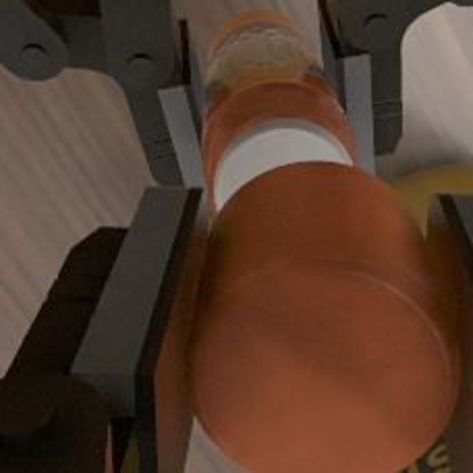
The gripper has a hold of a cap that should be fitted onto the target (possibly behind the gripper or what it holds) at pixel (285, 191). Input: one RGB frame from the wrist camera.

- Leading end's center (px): [315, 262]
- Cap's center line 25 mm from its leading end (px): [322, 386]
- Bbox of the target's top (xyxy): [213, 123, 356, 257]
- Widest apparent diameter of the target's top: 143 px
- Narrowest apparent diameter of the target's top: 132 px
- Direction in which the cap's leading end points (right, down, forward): [0.04, -0.29, 0.96]
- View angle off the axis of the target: 22 deg
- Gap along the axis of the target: 28.8 mm
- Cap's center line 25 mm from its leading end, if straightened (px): [340, 378]
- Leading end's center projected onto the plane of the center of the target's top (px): [297, 181]

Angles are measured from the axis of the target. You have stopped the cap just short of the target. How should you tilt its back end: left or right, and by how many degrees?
Right, 4°

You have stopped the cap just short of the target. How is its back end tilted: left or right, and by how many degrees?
Left, 4°

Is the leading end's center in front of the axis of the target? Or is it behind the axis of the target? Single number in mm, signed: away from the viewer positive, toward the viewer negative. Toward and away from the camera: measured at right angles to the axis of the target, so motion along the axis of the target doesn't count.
-1.3

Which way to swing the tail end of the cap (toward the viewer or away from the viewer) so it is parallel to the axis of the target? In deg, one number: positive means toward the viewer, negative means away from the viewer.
1
